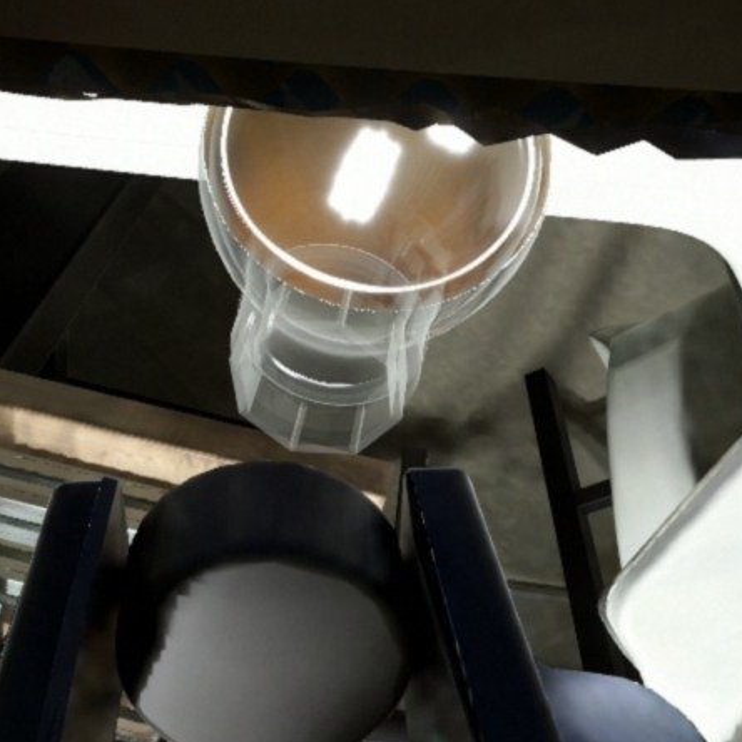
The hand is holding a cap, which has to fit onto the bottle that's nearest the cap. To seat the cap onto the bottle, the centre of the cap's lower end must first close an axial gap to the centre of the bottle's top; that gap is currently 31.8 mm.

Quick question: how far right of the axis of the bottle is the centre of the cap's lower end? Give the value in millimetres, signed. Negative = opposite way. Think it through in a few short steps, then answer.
Leading end at [265, 573], bottle at [314, 389]
Gap along the axis ≈ 31.8 mm
Pushed straight on, it lands at [311, 387]
Its miss has a component of 2.8 px left
Scale that way ≈ 7.36 px/mm
Offset = 2.8 / 7.36 = 0.4 mm
Final answer: -0.4
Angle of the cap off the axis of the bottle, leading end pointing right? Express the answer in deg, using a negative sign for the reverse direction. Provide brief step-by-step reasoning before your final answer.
Leading end at [265, 573]
10 mm back along its center line: [265, 644]
If it were straight, that would be at [245, 653]
The difference has a component of 17.1 px right
At about 10.1 px/mm, that's 17.1 / 10.1 = 1.7 mm
Its back end leans asin(1.7 / 10) = 10° that way, so its leading end points left
Final answer: -10
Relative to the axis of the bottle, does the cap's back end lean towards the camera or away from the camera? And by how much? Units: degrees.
towards, 11 degrees
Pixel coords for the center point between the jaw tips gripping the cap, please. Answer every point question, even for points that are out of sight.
[261, 533]
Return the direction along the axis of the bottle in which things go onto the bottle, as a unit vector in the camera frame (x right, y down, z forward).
[0.20, -0.53, 0.82]
